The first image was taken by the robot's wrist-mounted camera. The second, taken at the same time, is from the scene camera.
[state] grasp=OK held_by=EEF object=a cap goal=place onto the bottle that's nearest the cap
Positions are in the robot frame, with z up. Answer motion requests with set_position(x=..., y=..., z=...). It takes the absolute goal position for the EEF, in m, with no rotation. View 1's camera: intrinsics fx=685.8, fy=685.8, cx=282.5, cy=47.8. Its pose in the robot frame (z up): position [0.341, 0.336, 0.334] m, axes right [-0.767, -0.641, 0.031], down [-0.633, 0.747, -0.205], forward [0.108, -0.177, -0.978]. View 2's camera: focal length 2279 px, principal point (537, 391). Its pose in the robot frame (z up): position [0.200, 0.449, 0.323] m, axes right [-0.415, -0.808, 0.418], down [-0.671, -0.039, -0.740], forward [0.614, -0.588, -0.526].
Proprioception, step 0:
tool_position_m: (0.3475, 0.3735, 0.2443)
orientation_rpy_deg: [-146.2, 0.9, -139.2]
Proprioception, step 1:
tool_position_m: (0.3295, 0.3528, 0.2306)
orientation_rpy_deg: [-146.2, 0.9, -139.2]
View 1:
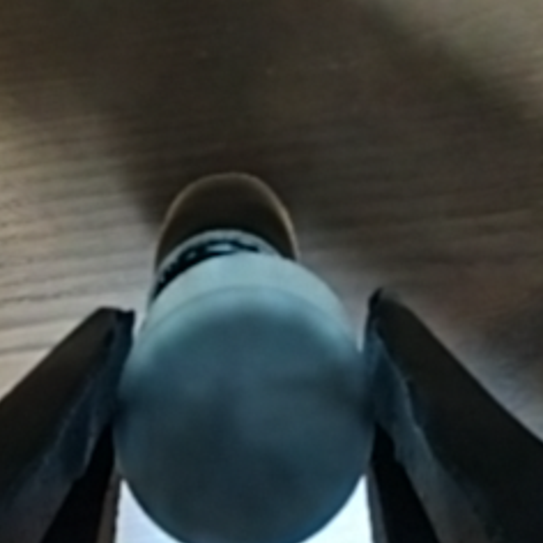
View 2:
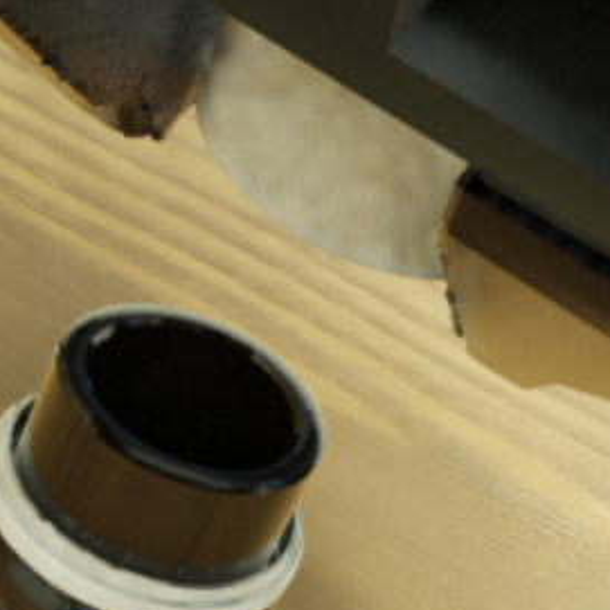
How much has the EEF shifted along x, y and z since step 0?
(-0.0180, -0.0207, -0.0137)
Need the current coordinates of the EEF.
(0.3295, 0.3528, 0.2306)
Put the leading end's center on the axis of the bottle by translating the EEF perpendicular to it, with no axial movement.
set_position(x=0.3338, y=0.3559, z=0.2306)
